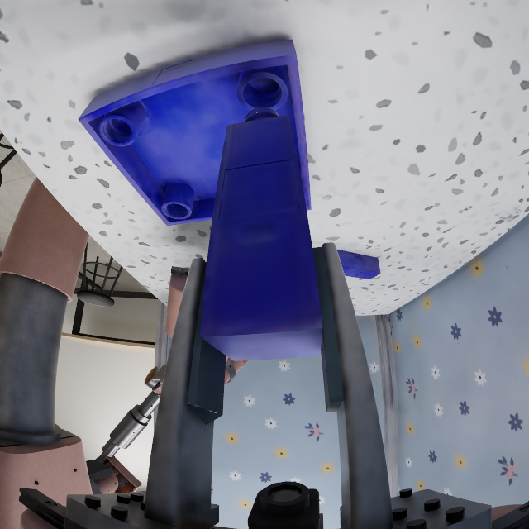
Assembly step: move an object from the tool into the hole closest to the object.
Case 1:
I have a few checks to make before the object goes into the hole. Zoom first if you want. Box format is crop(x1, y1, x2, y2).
crop(160, 20, 400, 260)
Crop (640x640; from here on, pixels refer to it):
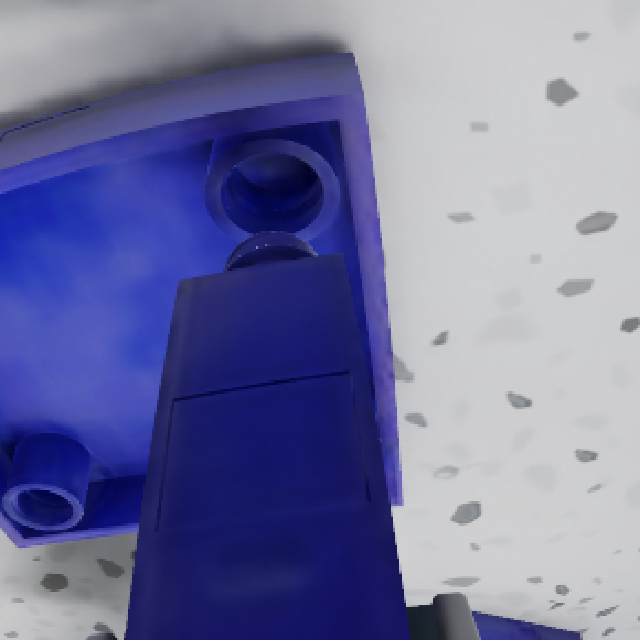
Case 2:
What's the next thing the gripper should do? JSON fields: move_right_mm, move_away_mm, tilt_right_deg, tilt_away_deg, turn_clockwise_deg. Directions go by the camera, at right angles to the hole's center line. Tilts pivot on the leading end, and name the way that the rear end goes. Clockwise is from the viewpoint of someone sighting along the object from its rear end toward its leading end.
{"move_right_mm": -0.6, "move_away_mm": -3.6, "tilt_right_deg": -1, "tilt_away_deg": 8, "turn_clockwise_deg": 0}
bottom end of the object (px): (272, 270)
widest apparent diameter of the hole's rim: 105 px
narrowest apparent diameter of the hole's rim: 84 px
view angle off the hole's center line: 30°
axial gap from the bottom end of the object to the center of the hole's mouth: 28 mm
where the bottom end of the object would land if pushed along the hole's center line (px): (274, 208)
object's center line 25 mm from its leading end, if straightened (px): (271, 343)
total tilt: 8°
